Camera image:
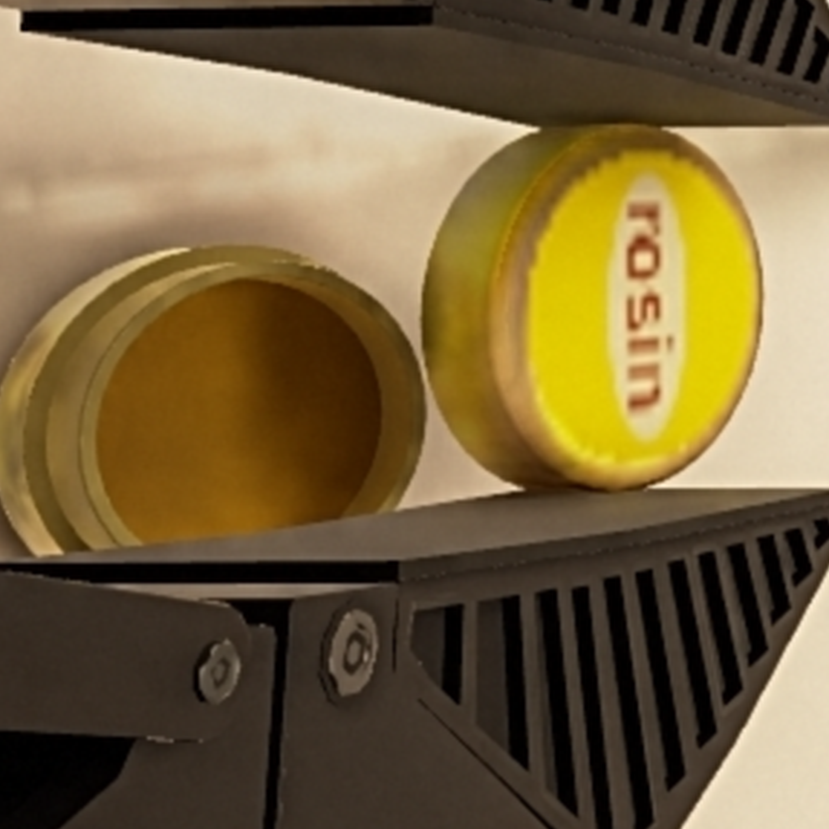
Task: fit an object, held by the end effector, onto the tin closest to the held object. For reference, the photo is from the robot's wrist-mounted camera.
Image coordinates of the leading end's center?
(569, 307)
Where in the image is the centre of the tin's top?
(262, 425)
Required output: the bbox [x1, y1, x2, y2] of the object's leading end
[421, 127, 697, 492]
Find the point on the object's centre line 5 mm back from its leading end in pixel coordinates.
(616, 306)
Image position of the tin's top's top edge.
(271, 259)
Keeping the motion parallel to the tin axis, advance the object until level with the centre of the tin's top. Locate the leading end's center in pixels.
(462, 312)
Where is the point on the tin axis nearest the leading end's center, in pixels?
(365, 426)
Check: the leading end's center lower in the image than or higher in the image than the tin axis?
higher
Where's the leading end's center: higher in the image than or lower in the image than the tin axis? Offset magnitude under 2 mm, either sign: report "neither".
higher
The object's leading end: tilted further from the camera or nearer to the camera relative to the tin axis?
nearer
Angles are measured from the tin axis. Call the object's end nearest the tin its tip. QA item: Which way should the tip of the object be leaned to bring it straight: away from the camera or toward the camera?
The tip should be leaned 17° away from the camera.
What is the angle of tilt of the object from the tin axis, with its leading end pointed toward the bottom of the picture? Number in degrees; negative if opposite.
-1
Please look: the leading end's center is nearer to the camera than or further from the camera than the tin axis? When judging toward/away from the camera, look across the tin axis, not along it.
further
